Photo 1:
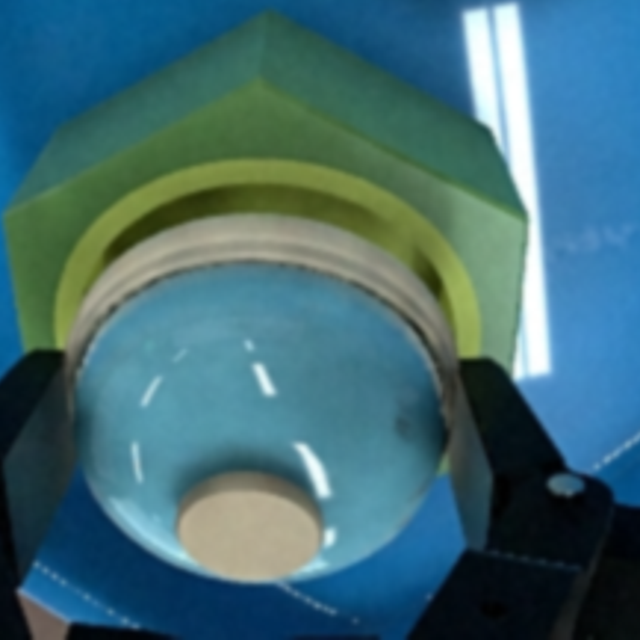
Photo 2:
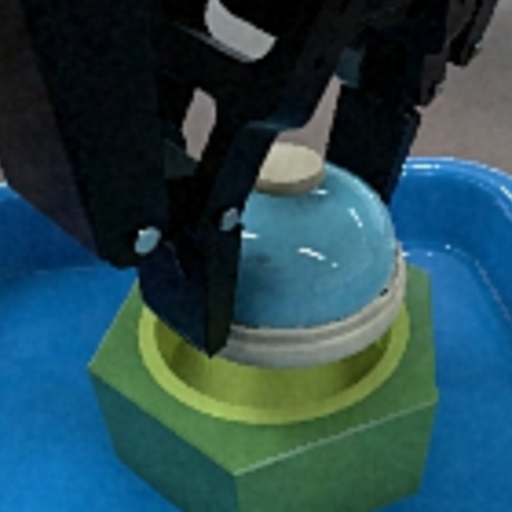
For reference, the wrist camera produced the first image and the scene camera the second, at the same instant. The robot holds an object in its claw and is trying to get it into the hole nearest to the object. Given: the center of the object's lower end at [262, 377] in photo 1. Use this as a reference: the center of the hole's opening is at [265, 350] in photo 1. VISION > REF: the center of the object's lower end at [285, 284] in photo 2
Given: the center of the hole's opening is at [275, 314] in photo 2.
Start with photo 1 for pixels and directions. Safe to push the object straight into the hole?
Not yet. Shift the object 0.4 cm away from the camera. Then slide it straight in.
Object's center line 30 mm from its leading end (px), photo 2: [283, 193]
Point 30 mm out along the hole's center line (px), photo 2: [271, 232]
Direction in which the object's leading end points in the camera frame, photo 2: [-0.02, 0.79, 0.61]
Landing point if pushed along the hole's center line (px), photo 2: [286, 320]
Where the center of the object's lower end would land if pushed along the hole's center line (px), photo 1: [266, 331]
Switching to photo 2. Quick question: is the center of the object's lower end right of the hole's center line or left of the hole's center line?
Right
